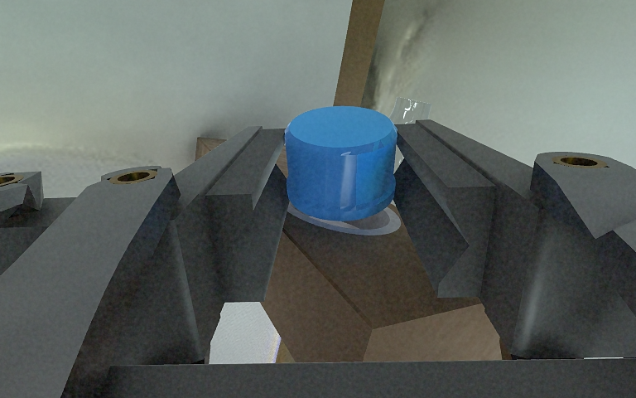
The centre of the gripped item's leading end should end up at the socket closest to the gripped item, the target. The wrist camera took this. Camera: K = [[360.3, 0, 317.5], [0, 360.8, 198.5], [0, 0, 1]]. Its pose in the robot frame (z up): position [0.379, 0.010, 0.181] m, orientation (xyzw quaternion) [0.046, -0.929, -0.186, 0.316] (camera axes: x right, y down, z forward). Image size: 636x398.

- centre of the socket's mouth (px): (338,206)
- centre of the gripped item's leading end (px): (340,188)
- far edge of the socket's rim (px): (341,191)
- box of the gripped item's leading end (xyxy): [287, 162, 394, 220]
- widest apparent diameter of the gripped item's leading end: 108 px
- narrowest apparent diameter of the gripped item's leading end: 59 px
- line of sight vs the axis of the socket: 71 degrees
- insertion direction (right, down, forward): [-0.20, 0.93, 0.32]
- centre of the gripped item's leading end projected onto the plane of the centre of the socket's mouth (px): (332,220)
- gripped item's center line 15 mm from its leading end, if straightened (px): (351,140)
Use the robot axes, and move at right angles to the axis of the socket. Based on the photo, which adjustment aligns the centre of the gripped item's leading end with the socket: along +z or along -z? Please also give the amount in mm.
10.5 mm -z
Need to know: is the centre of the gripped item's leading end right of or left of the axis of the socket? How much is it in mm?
0.7 mm left
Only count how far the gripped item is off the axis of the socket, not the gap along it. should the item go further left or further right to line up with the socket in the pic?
further right
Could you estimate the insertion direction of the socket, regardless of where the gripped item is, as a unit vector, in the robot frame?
[0.00, 1.00, 0.00]
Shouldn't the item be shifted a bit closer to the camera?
No
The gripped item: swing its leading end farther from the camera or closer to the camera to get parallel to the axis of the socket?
closer
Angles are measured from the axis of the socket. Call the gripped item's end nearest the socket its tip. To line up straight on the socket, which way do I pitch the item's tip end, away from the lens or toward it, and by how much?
Toward the lens, 18°
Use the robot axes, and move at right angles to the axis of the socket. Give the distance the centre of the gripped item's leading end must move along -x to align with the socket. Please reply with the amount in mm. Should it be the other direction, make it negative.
10.8
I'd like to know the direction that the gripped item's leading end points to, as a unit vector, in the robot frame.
[-0.35, 0.93, -0.08]
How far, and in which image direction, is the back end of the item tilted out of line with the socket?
11° to the left
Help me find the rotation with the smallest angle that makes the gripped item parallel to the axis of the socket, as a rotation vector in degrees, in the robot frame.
[5, 0, -20]
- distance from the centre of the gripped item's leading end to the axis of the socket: 15.1 mm
